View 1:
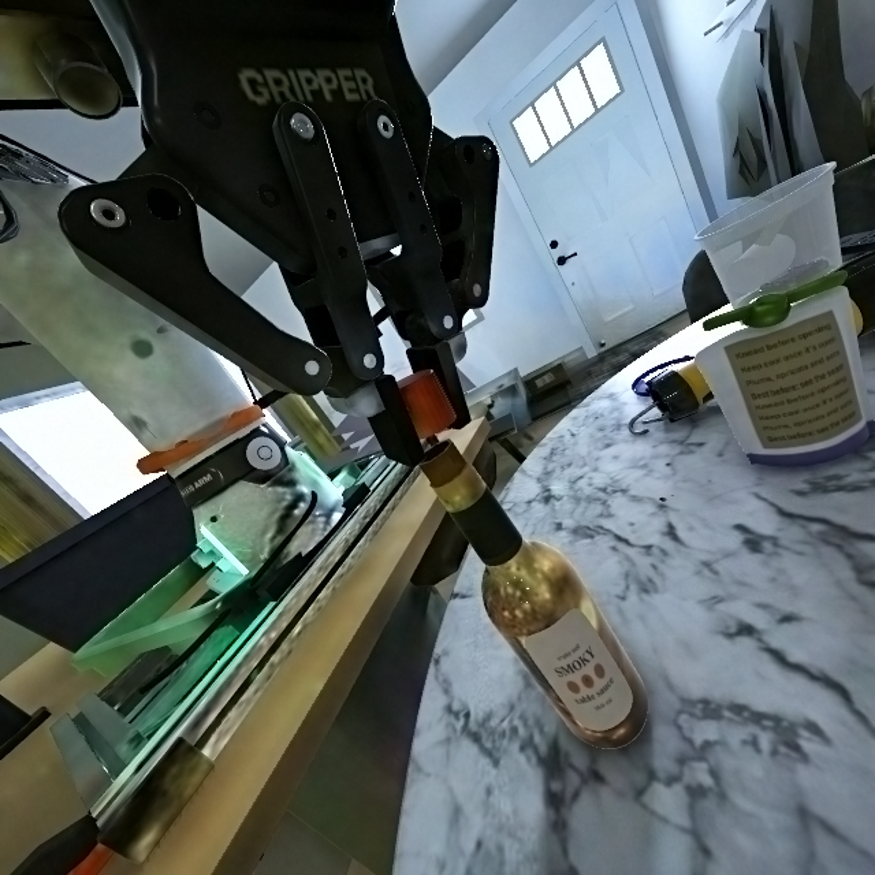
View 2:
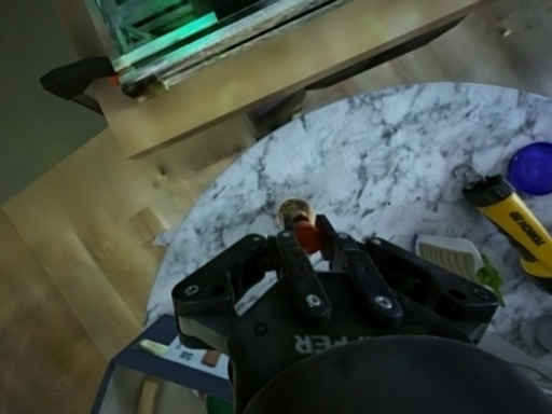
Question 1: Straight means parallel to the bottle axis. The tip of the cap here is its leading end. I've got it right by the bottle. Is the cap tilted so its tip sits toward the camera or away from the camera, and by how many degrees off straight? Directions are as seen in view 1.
Tip away from the camera, 5°
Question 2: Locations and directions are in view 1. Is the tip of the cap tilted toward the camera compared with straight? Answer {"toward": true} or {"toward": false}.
{"toward": false}
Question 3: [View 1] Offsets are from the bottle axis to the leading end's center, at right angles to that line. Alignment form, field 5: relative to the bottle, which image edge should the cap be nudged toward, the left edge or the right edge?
Left edge
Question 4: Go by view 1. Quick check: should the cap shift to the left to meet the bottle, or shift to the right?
It should shift to the left.
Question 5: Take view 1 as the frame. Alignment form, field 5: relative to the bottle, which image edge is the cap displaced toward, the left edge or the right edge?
Right edge
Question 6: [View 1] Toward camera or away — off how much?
4.0 mm toward the camera.
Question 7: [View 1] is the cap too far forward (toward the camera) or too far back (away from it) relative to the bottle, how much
too far forward, 4.0 mm
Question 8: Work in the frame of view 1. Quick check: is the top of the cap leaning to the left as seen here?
No.
